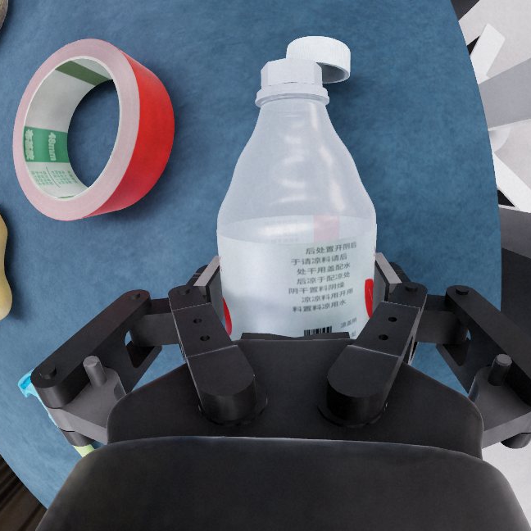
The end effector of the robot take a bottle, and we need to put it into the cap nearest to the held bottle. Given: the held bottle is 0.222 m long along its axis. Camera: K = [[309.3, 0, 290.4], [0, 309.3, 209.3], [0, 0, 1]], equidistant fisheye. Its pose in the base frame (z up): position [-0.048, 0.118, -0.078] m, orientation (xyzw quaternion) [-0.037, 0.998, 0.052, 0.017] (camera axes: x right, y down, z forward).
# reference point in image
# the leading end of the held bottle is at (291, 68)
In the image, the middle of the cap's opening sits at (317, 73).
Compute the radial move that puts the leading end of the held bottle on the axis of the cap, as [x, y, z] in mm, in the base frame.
[-12.0, 0.0, -15.0]

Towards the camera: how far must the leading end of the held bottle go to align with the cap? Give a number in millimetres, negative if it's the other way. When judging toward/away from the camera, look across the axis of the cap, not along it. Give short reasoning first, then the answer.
Leading end at (291, 68), cap at (317, 73)
Gap along the axis ≈ 3.6 mm
Pushed straight in, it lands at (291, 61)
Its miss has a component of 10.7 px nearer to the camera
Scale that way ≈ 0.72 px/mm
Offset = 10.7 / 0.72 = 14.9 mm
Answer: -14.9

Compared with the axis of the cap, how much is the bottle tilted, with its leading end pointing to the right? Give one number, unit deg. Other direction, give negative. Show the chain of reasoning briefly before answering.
Leading end at (291, 68)
50 mm back along its center line: (294, 180)
If it were straight, that would be at (282, 180)
The difference has a component of 12.1 px to the right
At about 2.34 px/mm, that's 12.1 / 2.34 = 5.2 mm
Its rear end leans asin(5.2 / 50) = 6° that way, so its leading end points to the left
Answer: -6

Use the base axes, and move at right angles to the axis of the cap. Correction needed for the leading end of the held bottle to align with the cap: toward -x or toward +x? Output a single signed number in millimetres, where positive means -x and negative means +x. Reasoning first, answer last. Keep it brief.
Move to the right ≈ 12.2 mm, along [-1.00, 0.00, -0.02]
Move further from the camera ≈ 14.8 mm, along [0.02, 0.00, -1.00]
x: 12.2 × -1.0 + 14.8 × 0.02 = -11.9 mm
Answer: 11.9

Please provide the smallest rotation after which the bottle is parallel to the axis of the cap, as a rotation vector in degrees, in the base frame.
[0, 0, -6]

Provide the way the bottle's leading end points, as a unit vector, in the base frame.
[0.10, -0.99, 0.01]
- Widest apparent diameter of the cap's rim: 57 px
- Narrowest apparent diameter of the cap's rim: 18 px
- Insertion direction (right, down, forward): [0.07, -0.99, -0.11]
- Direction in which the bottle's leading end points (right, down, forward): [-0.03, -0.99, -0.11]
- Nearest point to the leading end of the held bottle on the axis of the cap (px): (316, 80)
